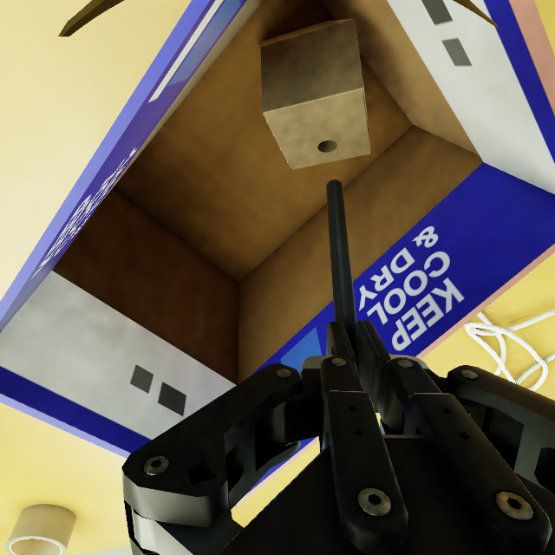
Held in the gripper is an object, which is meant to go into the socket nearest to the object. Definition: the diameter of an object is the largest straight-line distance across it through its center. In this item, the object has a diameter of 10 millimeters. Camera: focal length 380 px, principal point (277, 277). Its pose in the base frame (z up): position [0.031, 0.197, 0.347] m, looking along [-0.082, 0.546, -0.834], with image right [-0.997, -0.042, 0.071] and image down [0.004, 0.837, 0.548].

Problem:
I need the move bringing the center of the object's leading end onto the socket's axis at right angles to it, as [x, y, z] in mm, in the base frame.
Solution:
[-0.4, 7.9, -6.6]
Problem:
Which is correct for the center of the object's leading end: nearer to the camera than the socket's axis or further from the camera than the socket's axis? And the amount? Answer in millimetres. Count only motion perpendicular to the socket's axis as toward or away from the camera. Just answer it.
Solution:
Nearer, 10 mm
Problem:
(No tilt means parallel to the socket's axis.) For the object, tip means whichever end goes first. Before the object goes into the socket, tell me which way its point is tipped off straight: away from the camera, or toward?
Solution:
Away
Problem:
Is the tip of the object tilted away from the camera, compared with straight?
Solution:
Yes
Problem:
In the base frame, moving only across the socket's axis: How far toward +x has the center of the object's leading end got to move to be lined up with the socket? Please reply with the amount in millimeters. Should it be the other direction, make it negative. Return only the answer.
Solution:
0
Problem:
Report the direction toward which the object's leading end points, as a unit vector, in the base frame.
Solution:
[-0.07, -0.41, -0.91]
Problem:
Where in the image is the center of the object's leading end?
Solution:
(334, 183)
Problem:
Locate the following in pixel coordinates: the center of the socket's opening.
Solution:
(327, 146)
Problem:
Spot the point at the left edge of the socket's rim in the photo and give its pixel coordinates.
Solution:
(317, 147)
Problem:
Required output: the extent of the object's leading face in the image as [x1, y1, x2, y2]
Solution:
[326, 177, 341, 189]
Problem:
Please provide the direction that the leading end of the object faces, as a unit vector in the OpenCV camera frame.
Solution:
[0.02, -0.84, 0.54]
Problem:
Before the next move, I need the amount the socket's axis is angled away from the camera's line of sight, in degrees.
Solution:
55 degrees
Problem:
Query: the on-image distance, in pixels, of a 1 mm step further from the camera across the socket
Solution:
0.9
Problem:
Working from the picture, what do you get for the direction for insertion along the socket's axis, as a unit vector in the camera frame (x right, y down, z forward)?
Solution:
[-0.03, -0.96, 0.29]
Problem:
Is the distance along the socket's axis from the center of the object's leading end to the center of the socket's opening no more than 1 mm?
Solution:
No
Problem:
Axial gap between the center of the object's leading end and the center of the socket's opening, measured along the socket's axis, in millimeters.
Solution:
33 mm
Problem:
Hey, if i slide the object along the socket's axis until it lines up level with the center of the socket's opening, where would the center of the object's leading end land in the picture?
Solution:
(330, 136)
